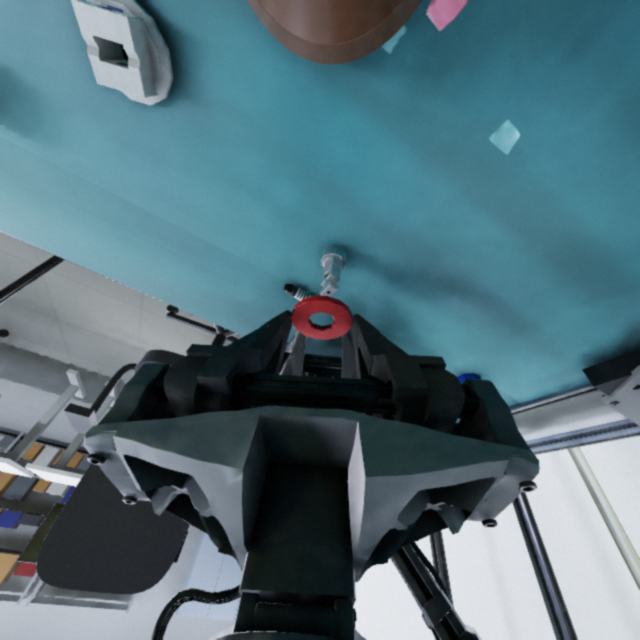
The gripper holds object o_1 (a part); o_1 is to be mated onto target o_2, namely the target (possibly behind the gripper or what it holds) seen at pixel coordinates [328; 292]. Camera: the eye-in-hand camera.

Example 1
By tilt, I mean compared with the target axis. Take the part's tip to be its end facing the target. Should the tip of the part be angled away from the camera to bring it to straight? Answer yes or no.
yes

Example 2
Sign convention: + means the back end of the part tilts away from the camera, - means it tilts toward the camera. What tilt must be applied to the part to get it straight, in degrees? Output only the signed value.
-3

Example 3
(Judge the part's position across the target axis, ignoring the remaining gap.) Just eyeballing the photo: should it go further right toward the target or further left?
It should go further right.

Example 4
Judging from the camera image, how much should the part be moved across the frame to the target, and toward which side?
2 mm toward the right

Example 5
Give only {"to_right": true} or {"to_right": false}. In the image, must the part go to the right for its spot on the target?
{"to_right": true}

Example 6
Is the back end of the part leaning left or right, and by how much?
Right, 3°

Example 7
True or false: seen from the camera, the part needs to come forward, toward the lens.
True

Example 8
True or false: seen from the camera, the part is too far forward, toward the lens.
False

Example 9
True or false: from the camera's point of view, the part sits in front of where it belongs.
False
